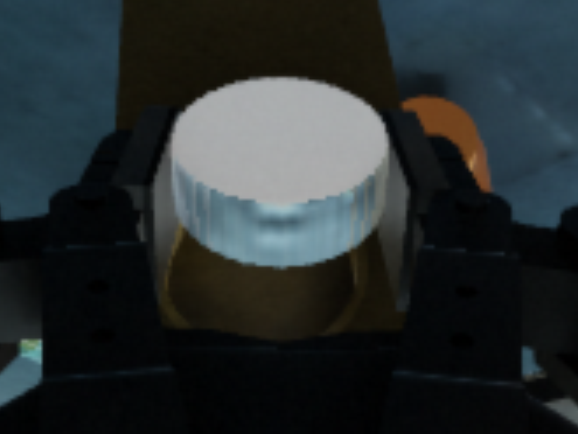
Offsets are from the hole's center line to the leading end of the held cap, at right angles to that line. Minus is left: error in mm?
4 mm

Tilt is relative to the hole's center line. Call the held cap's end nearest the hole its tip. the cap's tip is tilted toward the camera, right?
yes

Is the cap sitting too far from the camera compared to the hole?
Yes

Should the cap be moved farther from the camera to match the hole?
No

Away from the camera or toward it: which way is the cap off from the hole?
away
